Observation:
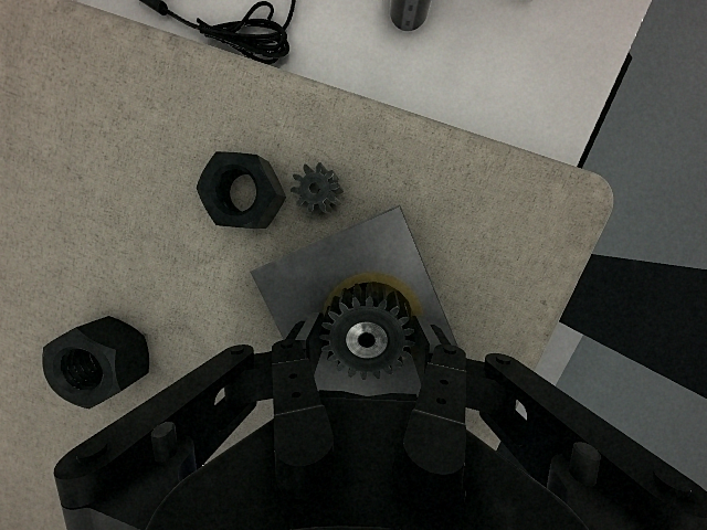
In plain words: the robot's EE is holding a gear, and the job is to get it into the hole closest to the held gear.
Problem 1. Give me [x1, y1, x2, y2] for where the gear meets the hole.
[280, 220, 460, 400]
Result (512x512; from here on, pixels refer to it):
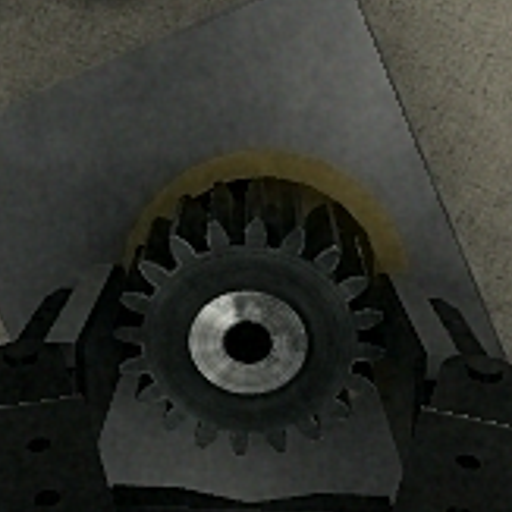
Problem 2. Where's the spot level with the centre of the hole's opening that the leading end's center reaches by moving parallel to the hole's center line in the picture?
(249, 282)
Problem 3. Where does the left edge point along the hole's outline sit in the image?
(146, 289)
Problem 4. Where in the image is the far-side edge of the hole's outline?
(262, 402)
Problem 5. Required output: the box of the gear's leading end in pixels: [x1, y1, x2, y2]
[131, 178, 369, 391]
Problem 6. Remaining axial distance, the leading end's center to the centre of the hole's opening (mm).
4.5 mm
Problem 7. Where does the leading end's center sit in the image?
(249, 289)
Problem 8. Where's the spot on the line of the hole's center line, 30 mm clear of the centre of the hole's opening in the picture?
(264, 354)
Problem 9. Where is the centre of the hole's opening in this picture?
(263, 292)
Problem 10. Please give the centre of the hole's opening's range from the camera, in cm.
16.8 cm
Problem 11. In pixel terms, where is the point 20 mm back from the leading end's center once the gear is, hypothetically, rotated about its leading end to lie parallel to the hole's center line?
(247, 329)
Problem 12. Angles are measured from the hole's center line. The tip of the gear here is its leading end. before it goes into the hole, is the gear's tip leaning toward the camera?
yes
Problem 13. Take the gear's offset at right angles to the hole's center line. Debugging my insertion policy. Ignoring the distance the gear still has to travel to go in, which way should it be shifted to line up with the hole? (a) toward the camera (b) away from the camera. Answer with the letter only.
b
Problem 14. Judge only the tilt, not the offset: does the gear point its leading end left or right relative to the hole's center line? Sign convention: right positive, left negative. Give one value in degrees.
0
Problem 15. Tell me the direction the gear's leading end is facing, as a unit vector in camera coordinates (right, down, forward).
[0.06, -0.29, 0.95]
